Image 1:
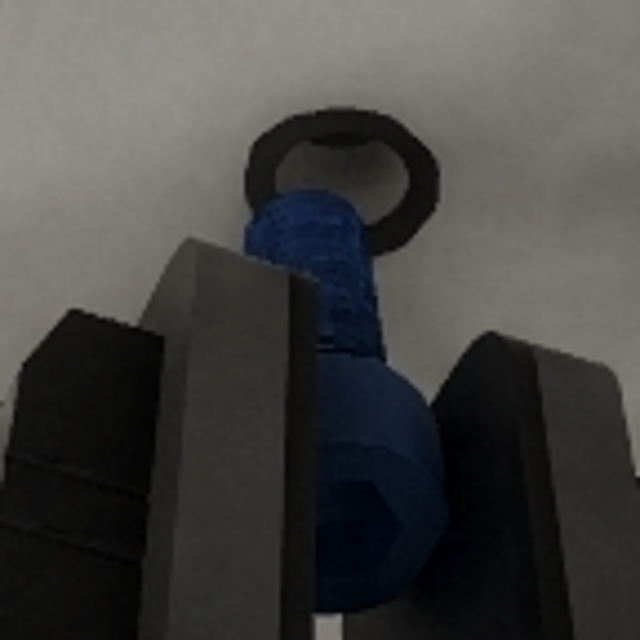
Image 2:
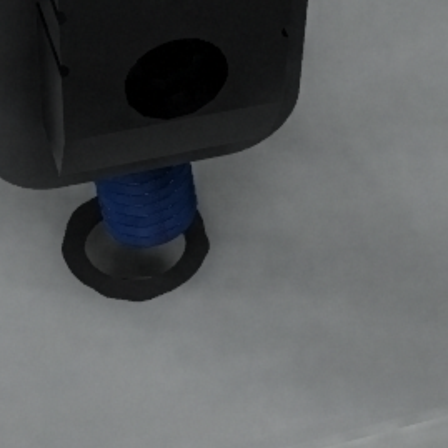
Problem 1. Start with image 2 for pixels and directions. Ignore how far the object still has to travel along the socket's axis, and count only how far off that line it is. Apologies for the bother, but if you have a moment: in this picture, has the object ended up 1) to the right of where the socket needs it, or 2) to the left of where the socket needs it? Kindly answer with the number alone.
1
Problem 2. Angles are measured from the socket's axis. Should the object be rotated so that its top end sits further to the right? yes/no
yes
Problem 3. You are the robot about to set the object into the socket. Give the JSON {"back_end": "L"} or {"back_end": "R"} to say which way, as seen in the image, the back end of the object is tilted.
{"back_end": "L"}
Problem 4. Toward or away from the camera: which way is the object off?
Toward the camera
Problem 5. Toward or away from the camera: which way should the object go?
Away from the camera
